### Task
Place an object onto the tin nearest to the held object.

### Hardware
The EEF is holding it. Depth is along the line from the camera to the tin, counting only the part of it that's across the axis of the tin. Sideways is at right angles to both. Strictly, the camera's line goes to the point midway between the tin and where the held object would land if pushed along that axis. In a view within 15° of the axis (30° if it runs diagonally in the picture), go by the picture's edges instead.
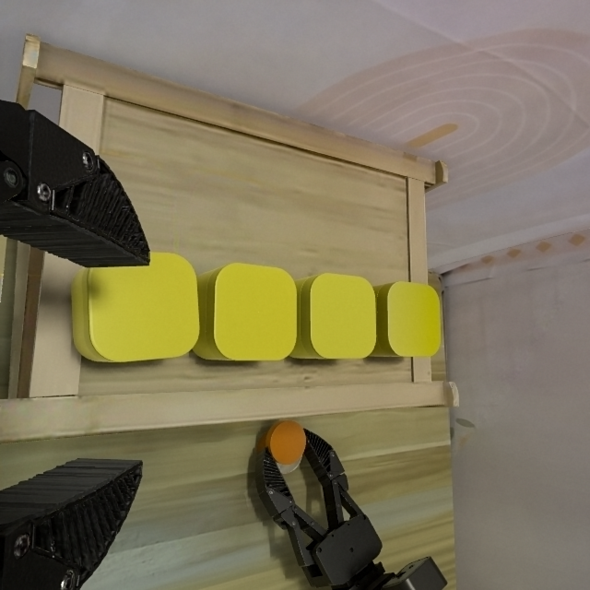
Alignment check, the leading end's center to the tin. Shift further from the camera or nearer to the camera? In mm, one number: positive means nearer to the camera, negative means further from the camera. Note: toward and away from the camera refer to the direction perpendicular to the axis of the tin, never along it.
-8.6
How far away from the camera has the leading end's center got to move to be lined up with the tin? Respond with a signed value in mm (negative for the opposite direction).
8.6
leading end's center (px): (283, 441)
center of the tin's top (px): (286, 452)
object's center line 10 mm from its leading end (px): (288, 442)
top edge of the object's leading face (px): (288, 420)
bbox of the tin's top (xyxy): [268, 431, 303, 473]
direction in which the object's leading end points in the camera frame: [-0.56, 0.12, 0.82]
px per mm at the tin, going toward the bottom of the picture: 0.9
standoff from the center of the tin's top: 1.6 mm
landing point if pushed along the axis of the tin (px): (283, 441)
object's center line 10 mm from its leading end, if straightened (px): (288, 442)
